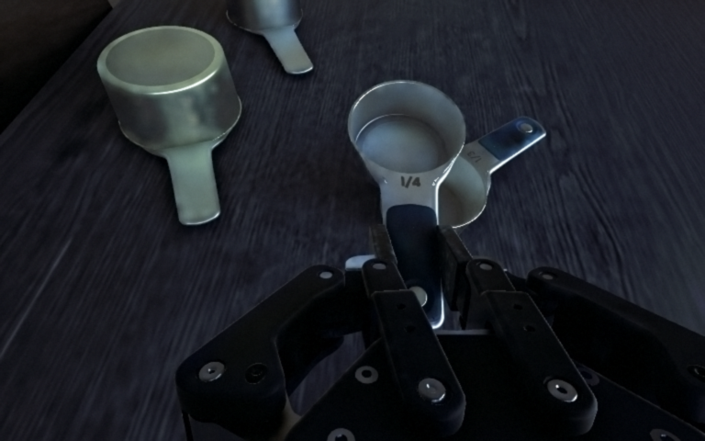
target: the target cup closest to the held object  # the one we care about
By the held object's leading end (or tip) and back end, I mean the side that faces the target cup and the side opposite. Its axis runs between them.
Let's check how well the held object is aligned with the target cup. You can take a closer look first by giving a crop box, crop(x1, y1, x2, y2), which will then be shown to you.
crop(240, 10, 520, 290)
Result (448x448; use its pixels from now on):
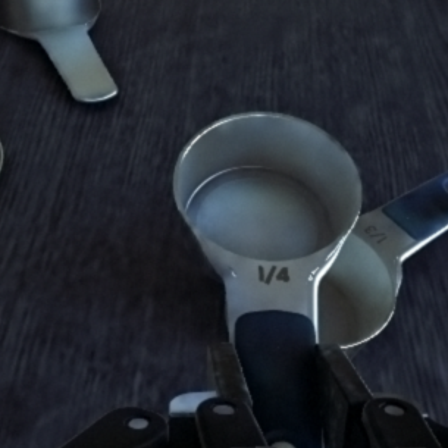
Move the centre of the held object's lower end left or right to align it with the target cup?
right
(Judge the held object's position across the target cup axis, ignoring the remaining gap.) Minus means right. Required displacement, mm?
-24.7 mm
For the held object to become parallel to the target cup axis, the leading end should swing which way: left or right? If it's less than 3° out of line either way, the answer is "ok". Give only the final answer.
ok
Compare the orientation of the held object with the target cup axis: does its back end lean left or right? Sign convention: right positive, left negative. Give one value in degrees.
0
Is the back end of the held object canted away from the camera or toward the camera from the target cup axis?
toward
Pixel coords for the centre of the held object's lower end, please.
(256, 227)
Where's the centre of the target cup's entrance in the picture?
(311, 275)
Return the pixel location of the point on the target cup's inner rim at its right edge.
(392, 302)
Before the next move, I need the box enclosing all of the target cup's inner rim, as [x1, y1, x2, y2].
[230, 216, 392, 344]
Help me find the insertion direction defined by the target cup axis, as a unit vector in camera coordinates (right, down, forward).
[-0.09, 0.55, 0.83]
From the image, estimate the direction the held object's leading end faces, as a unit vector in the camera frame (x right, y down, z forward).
[-0.02, 0.41, 0.91]
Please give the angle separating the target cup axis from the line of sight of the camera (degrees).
43°
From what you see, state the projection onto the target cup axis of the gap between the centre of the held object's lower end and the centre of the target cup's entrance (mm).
18.4 mm
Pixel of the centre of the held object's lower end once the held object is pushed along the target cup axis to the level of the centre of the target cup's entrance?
(247, 261)
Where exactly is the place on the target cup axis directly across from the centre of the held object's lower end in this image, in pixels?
(325, 242)
